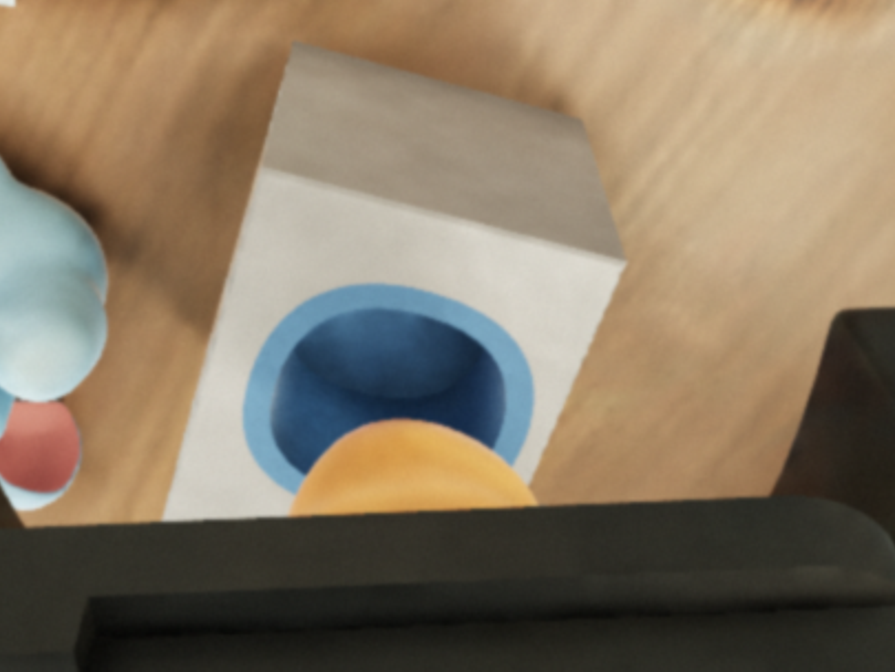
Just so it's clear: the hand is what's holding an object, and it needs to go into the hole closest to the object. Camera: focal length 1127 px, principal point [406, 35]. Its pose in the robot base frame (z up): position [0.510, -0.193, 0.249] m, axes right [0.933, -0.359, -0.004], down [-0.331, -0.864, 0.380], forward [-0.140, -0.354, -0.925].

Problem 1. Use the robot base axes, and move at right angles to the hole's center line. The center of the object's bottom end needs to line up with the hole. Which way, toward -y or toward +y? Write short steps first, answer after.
Move to the right ≈ -3.8 mm, along [0.93, -0.37, 0.00]
Move further from the camera ≈ 0.3 mm, along [-0.37, -0.93, 0.00]
y: -3.8 × -0.37 + 0.3 × -0.93 = 1.1 mm
Answer: +y
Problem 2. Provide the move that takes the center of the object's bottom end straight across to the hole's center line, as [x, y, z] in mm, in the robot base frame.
[-3.7, 1.1, 0.0]
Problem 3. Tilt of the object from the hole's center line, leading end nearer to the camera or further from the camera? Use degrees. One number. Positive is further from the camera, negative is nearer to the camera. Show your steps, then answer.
Leading end at [410, 536]
10 mm back along its center line: [411, 581]
If it were straight, that would be at [410, 595]
The difference has a component of 12.6 px nearer to the camera
At about 5.47 px/mm, that's 12.6 / 5.47 = 2.3 mm
Its back end leans asin(2.3 / 10) = 13° that way, so its leading end points further from the camera
Answer: 13
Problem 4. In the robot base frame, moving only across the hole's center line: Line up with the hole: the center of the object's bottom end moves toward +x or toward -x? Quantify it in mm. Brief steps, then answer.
Move to the right ≈ -3.8 mm, along [0.93, -0.37, 0.00]
Move further from the camera ≈ 0.3 mm, along [-0.37, -0.93, 0.00]
x: -3.8 × 0.93 + 0.3 × -0.37 = -3.6 mm
Answer: -x, 3.6 mm
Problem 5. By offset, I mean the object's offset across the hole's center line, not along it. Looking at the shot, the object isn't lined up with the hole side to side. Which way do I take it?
Left
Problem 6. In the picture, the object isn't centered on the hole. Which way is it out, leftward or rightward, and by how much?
Rightward, 3.8 mm
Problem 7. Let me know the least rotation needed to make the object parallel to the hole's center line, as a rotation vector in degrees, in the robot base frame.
[12, -5, 0]
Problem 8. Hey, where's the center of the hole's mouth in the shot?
[387, 409]
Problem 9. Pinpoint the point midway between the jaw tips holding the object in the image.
[401, 539]
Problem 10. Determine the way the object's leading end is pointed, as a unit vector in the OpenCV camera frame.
[0.00, -0.16, 0.99]
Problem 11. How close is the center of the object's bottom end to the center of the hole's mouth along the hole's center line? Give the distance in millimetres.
27.0 mm
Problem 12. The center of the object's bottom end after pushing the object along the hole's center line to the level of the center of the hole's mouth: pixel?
[410, 407]
